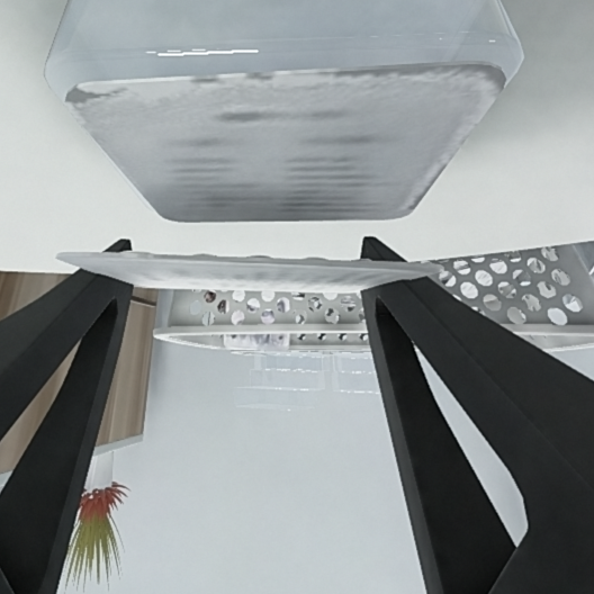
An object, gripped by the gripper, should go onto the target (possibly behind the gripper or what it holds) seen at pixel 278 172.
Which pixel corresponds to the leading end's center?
[244, 265]

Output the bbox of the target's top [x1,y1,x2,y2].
[46, 59, 529, 223]

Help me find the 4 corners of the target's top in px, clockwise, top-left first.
[46, 86], [529, 59], [407, 220], [165, 223]

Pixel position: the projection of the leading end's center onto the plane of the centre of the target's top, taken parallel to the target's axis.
[245, 207]

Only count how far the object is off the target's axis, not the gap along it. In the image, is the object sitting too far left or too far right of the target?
Left

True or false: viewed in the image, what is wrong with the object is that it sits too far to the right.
False

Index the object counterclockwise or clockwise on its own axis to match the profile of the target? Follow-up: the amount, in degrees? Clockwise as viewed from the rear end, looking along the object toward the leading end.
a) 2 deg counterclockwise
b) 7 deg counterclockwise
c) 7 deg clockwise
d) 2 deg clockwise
b

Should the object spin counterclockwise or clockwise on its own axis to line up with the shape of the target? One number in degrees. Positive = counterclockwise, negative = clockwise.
+7

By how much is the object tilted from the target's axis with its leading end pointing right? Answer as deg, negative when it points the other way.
+1

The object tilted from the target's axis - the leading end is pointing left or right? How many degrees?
Right, 1 deg

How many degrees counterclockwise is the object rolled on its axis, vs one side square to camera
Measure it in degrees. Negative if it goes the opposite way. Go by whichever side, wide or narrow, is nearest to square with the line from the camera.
-1

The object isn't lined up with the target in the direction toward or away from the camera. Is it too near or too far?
Too far

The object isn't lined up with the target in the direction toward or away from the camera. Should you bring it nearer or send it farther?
Nearer

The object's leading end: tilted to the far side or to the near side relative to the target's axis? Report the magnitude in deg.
Near side, 5 deg

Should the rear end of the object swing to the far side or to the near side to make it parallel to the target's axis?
Near side
